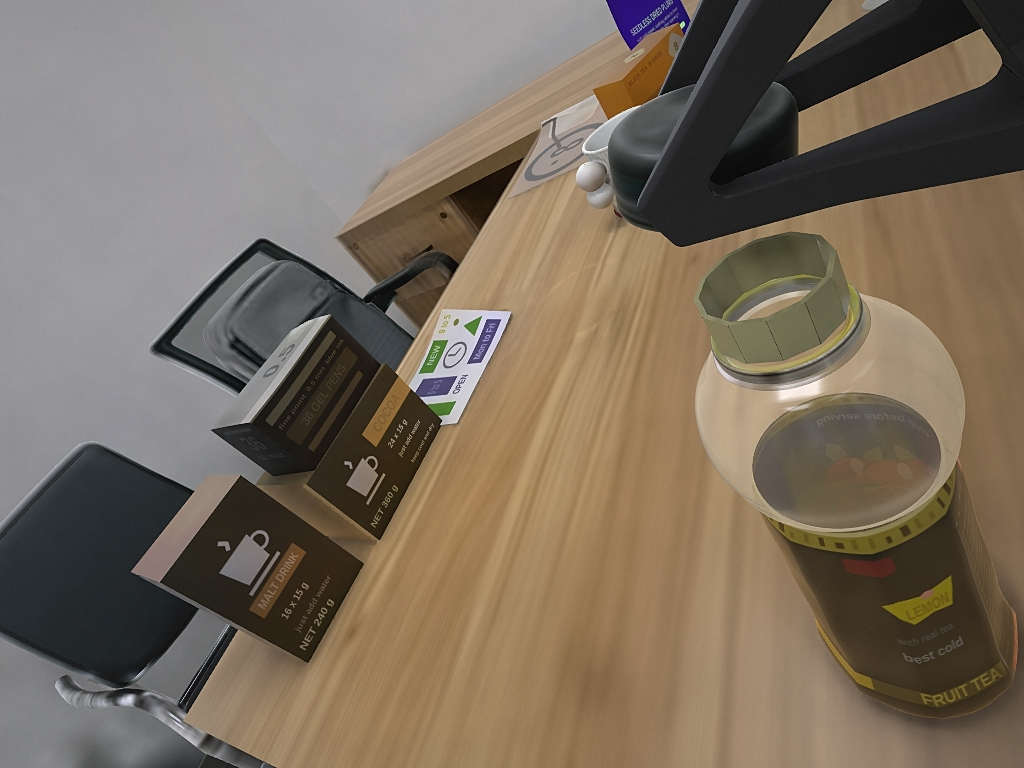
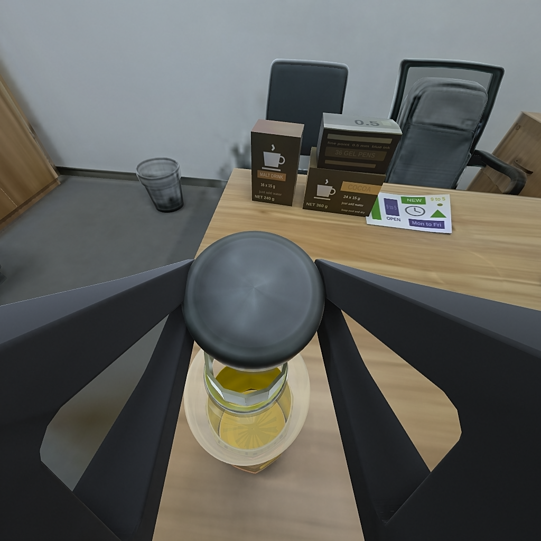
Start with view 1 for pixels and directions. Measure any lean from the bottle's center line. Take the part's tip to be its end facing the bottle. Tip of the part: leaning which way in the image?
Left
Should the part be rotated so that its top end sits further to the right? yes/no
no
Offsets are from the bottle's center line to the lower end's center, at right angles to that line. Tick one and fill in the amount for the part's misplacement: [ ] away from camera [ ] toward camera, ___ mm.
Away from camera, 4.1 mm
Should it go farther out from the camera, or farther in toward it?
Farther in toward the camera, 4.1 mm.
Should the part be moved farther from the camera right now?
No
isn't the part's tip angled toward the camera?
no
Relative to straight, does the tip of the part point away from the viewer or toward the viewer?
away
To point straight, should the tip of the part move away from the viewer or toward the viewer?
toward
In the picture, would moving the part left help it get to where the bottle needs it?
No
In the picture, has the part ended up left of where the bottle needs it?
Yes
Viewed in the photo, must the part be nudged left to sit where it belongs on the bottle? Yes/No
No
